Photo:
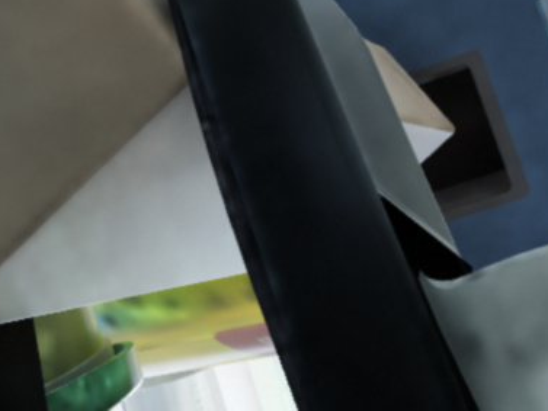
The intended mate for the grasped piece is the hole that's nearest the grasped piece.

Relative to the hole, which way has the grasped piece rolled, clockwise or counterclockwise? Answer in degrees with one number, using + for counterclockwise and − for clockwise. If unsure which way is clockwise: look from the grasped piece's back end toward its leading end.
23.9

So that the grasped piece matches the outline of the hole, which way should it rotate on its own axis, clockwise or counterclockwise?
Clockwise

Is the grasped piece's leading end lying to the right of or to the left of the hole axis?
Left

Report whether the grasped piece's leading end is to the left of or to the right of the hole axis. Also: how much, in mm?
Left, 3.6 mm

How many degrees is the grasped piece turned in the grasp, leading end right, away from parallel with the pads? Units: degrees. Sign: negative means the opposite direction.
3.2

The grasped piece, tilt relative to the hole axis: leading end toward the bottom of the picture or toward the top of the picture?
Down

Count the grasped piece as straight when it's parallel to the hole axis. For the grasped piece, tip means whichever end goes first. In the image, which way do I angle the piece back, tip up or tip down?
Tip up

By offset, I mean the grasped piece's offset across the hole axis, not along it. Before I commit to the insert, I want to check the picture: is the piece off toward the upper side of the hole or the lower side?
It's off toward the upper side in the picture.

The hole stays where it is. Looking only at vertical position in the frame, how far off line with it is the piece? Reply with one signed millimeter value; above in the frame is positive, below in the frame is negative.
+1.7 mm

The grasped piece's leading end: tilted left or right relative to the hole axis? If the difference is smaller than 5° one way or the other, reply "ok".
ok

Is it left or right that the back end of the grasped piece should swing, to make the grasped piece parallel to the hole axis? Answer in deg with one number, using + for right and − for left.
2.6

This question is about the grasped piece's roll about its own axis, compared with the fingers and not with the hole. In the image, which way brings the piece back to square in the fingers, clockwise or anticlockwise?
clockwise

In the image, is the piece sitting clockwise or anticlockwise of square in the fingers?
anticlockwise

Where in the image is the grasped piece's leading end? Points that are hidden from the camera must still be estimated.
(351,152)

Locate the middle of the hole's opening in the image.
(394,157)

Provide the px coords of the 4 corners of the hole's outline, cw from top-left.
(282,127), (467,62), (513,190), (323,250)

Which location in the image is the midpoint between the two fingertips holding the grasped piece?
(71,100)

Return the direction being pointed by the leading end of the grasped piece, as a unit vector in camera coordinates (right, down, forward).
[0.31, 0.17, 0.94]

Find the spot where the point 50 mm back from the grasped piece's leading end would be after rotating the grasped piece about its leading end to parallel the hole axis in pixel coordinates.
(198,216)

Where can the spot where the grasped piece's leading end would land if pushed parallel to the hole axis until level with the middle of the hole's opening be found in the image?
(368,144)

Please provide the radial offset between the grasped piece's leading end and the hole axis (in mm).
4.0 mm
